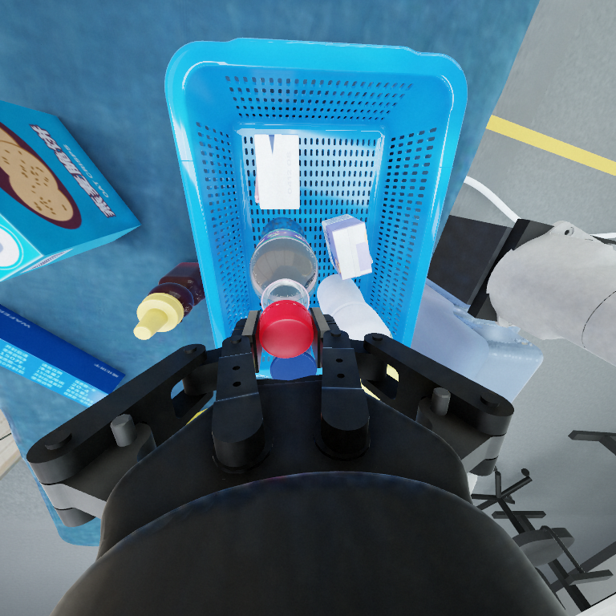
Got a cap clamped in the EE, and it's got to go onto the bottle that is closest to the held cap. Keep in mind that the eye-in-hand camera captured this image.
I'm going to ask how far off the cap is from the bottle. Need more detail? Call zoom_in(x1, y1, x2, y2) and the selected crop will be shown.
zoom_in(240, 260, 340, 360)
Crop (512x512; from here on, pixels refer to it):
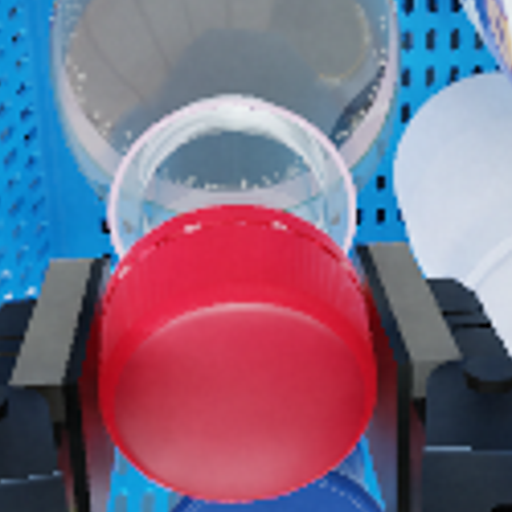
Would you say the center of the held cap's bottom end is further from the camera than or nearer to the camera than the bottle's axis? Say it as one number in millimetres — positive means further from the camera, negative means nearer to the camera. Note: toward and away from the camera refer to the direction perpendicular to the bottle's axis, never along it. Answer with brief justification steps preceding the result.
Leading end at x=234, y=316, bottle at x=236, y=275
Gap along the axis ≈ 7.7 mm
Pushed straight on, it lands at x=233, y=284
Its miss has a component of 8.8 px further from the camera
Scale that way ≈ 7.16 px/mm
Offset = 8.8 / 7.16 = 1.2 mm
Answer: 1.2
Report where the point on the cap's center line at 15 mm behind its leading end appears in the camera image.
x=240, y=395
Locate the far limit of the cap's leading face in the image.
x=237, y=417
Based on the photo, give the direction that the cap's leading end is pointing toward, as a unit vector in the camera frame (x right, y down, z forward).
[-0.12, -0.53, 0.84]
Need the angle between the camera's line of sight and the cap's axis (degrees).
35°
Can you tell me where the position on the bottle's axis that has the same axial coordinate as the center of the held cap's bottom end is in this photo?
x=237, y=306
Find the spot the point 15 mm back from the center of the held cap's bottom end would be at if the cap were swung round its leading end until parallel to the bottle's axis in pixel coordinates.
x=236, y=386
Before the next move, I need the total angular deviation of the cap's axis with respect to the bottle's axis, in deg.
5°
